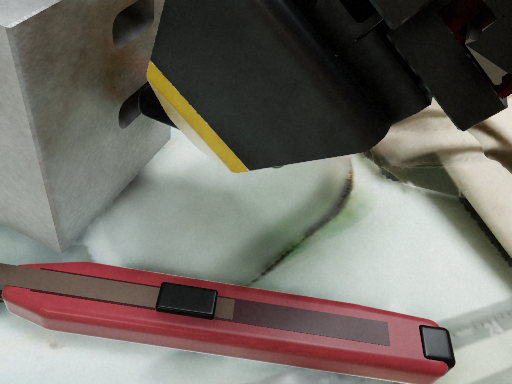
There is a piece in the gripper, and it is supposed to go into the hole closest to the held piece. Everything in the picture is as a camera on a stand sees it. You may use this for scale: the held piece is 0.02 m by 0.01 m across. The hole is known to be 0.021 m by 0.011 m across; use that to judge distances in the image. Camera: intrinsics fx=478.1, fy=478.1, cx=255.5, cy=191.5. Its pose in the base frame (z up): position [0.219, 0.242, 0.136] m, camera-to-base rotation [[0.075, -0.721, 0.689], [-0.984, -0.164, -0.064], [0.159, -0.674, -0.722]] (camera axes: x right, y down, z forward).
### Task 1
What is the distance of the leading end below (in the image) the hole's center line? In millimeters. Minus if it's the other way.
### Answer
-6
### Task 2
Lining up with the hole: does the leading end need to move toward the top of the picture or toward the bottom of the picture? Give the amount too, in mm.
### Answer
6 mm down
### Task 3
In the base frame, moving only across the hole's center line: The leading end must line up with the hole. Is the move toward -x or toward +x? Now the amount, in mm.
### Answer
7 mm -x
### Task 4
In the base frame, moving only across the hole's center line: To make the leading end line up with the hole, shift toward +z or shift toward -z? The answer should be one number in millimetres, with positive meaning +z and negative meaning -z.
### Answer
-1
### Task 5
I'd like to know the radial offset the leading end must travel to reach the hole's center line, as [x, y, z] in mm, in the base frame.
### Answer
[-7.4, 2.6, -1.1]
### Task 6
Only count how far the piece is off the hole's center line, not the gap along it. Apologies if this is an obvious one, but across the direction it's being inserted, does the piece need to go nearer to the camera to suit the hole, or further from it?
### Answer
nearer
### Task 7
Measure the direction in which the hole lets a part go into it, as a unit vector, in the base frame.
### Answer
[0.34, 0.94, 0.00]
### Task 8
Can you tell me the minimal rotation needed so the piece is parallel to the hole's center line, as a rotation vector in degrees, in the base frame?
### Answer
[0, 0, 0]
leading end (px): (150, 90)
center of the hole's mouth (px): (137, 104)
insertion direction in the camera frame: [-0.90, -0.40, 0.17]
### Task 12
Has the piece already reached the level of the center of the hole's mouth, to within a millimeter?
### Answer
yes
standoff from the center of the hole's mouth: 0 mm
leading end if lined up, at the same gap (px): (137, 104)
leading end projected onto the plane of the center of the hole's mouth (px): (150, 90)
